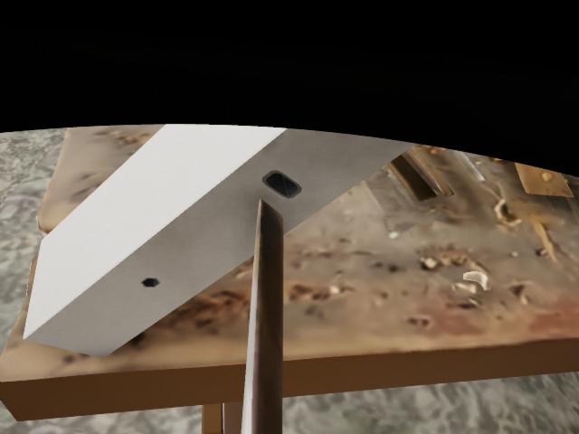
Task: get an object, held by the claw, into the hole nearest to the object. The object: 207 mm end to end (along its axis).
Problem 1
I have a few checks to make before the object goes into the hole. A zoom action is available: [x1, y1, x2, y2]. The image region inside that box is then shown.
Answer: [160, 120, 370, 330]
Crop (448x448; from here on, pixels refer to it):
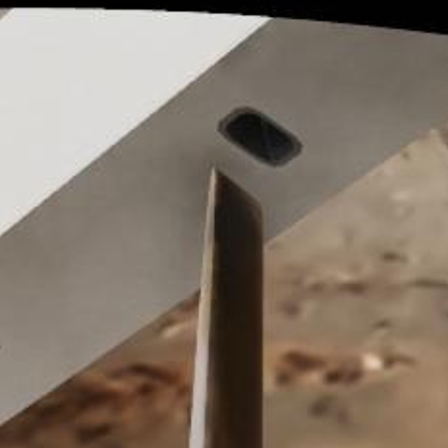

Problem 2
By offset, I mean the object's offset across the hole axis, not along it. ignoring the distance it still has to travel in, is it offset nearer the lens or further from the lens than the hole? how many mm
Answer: nearer the lens, 0.6 mm

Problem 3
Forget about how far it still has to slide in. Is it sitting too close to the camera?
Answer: Yes

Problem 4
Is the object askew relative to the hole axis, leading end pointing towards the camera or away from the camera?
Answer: Away

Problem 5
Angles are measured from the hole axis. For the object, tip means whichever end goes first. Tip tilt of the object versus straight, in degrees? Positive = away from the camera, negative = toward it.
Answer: +2.5°

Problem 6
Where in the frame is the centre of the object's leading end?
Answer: (237, 187)

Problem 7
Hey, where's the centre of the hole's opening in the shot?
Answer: (260, 137)

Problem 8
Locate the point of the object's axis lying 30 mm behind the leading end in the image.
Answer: (228, 397)

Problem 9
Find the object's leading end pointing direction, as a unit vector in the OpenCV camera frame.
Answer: [0.01, -0.75, 0.66]

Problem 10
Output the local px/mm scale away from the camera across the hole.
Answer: 5.3

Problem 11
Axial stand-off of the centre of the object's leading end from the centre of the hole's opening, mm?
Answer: 8.0 mm

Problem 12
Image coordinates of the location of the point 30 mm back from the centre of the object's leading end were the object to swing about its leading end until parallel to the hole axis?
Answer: (281, 395)

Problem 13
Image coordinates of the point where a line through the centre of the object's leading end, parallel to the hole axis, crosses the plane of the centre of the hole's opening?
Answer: (228, 141)
